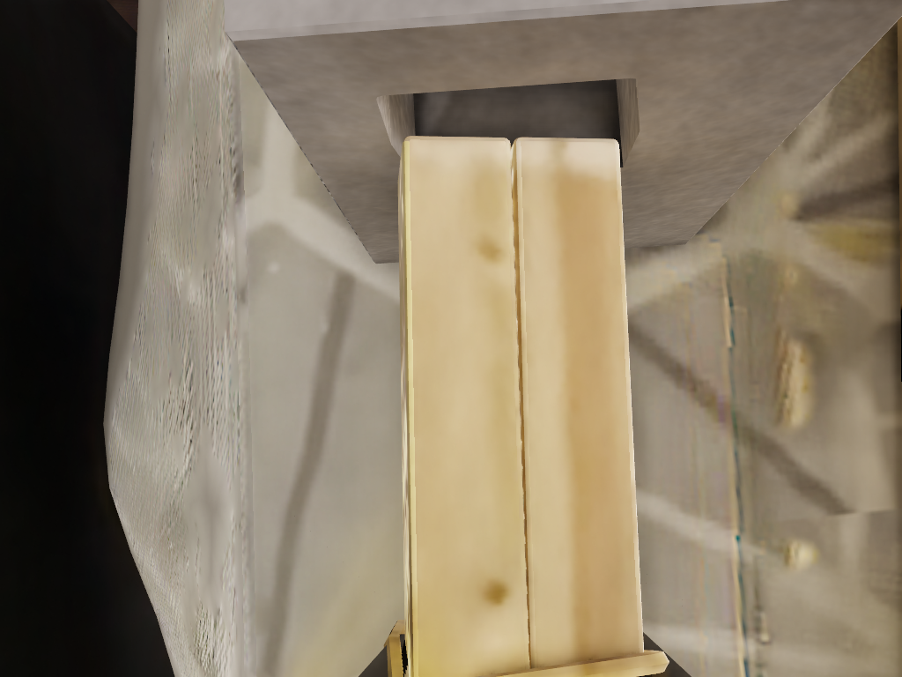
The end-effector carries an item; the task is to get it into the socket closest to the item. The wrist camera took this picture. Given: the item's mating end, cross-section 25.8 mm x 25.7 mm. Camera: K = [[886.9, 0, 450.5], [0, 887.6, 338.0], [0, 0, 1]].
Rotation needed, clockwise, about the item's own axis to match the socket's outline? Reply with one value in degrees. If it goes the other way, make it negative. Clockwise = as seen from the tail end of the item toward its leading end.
-8

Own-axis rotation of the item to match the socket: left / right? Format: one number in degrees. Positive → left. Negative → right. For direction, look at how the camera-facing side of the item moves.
+8

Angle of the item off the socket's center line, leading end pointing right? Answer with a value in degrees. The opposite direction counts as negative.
+2

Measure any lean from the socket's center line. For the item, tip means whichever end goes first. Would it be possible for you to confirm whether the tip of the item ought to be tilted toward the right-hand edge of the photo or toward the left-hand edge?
It ought to be tilted toward the left-hand edge.

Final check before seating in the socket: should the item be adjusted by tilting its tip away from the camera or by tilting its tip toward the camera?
It should be adjusted by tilting its tip 2° toward the camera.

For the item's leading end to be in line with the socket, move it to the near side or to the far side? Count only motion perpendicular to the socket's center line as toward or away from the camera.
near side

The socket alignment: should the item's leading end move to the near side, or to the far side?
near side
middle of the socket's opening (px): (515, 136)
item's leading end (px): (504, 176)
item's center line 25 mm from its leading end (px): (511, 383)
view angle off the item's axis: 70°
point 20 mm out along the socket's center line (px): (526, 305)
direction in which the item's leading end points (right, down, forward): [-0.02, -0.99, 0.16]
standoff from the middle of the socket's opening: 3.5 mm
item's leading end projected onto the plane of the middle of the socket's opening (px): (502, 148)
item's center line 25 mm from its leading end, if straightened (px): (517, 383)
